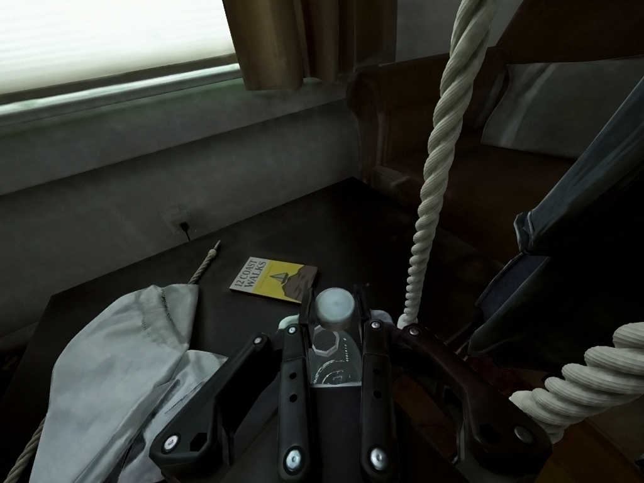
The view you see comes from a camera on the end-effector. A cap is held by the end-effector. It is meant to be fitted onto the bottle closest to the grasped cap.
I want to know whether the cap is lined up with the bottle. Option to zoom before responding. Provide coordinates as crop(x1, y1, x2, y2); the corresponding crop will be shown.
crop(290, 280, 400, 390)
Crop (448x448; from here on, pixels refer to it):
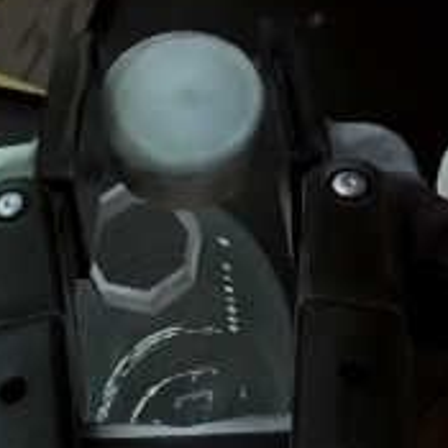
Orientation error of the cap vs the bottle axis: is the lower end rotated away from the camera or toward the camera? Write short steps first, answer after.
If it were straight, the cap would be seen about 28° from end-on
It's seen about 32° from end-on
Its tail end leans 32 - 28 = 4° away from the camera, so its lower end points toward the camera
Final answer: Toward
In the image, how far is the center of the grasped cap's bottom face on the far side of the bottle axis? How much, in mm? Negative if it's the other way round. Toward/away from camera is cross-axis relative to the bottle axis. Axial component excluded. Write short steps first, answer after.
Lower end at x=185, y=133, bottle at x=138, y=235
Gap along the axis ≈ 28.2 mm
Pushed straight on, it lands at x=195, y=201
Its miss has a component of 19.7 px away from the camera
Scale that way ≈ 4.95 px/mm
Offset = 19.7 / 4.95 = 4.0 mm
Final answer: +4.0
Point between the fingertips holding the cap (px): x=181, y=66
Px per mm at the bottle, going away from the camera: 5.0
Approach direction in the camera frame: [0.12, 0.72, 0.68]
